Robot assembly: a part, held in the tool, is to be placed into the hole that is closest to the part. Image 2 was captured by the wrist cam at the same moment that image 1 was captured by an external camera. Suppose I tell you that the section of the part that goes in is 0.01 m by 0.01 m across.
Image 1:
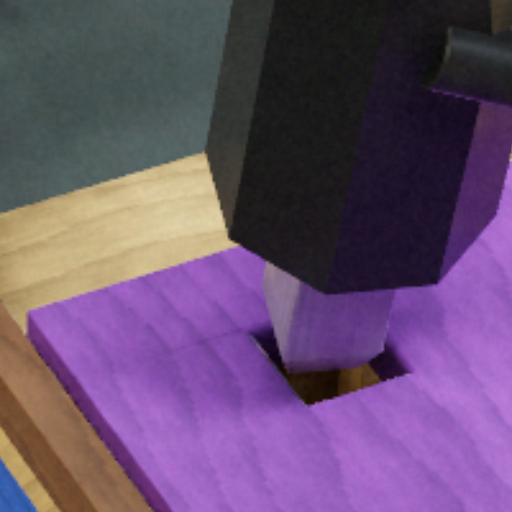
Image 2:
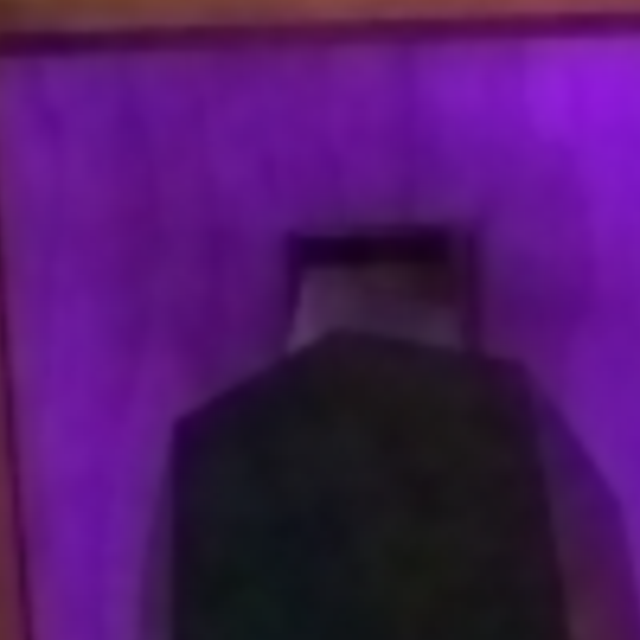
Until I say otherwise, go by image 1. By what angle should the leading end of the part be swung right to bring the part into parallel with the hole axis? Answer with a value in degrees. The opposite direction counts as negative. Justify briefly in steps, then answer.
Leading end at (316, 343)
30 mm back along its center line: (358, 144)
If it were straight, that would be at (329, 104)
The difference has a component of 31.4 px right
At about 10.66 px/mm, that's 31.4 / 10.66 = 2.9 mm
Its back end leans asin(2.9 / 30) = 6° that way, so its leading end points left
Answer: 6
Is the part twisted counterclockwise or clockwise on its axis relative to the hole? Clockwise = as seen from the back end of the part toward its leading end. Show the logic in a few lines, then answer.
Across its leading end, its midline runs from (275, 347) to (356, 339)
Matched to the hole, that would run from (279, 355) to (353, 331)
So it's rolled about 14° clockwise
Answer: Clockwise
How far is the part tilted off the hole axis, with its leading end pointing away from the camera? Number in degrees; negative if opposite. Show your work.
If it were straight, the part would be seen about 49° from end-on
It's seen about 39° from end-on
Its back end leans 49 - 39 = 10° closer to the camera, so its leading end points farther from the camera
Answer: 10
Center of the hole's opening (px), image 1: (330, 349)
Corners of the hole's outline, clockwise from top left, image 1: (249, 330), (354, 297), (411, 368), (304, 402)
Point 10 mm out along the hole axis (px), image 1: (334, 271)
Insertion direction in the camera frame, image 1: [-0.02, 0.76, 0.65]
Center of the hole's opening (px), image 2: (387, 321)
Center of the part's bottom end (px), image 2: (361, 333)
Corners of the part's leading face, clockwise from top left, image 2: (313, 265), (438, 289), (408, 398), (286, 376)
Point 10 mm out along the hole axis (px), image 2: (394, 371)
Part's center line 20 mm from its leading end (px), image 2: (375, 499)
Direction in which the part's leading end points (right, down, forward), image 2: [-0.04, -0.60, 0.80]
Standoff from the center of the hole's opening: 1.6 mm
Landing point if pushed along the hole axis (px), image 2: (361, 325)
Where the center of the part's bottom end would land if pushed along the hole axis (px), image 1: (315, 355)
